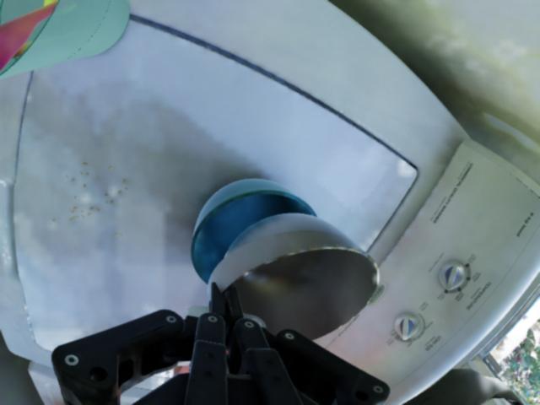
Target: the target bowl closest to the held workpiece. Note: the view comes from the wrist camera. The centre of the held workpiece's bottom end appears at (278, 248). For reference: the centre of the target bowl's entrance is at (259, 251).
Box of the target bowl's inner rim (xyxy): [194, 194, 318, 294]
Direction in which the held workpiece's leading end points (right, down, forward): [-0.21, -0.56, 0.80]
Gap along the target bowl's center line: 15.0 mm
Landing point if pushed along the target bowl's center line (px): (274, 237)

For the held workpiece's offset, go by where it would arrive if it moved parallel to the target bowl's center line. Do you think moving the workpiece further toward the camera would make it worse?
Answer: Yes

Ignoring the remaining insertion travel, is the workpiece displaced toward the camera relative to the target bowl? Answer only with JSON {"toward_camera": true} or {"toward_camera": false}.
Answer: {"toward_camera": true}

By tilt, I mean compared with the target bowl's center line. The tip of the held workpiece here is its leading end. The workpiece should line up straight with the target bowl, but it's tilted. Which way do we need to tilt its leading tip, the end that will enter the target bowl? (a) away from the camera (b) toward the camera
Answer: a

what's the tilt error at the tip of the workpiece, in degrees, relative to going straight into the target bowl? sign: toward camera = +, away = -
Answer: +4°

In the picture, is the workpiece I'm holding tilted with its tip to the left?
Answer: No
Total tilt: 5°
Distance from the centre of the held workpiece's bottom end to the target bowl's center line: 18.5 mm
